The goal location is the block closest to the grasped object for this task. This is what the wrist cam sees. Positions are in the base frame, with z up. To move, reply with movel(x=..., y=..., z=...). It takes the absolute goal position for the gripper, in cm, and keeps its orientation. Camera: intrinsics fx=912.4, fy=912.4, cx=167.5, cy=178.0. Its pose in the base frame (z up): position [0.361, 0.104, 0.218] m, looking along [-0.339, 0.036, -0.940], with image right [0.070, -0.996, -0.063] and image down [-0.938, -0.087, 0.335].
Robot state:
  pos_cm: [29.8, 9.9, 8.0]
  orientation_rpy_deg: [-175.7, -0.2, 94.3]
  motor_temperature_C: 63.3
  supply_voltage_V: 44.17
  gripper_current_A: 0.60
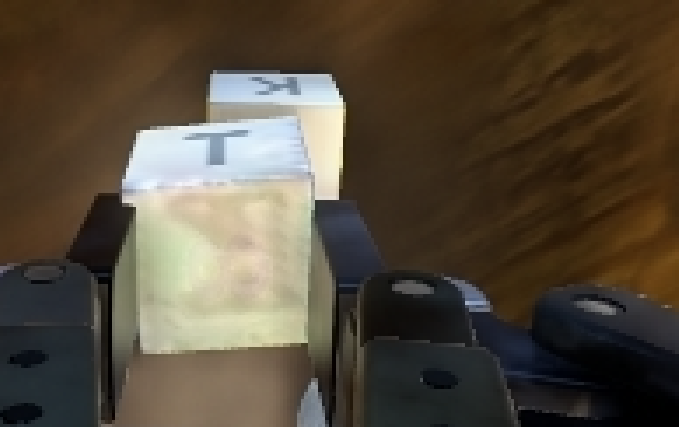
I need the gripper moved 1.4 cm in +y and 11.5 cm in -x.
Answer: movel(x=18.3, y=11.3, z=8.0)
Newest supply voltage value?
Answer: 44.17 V
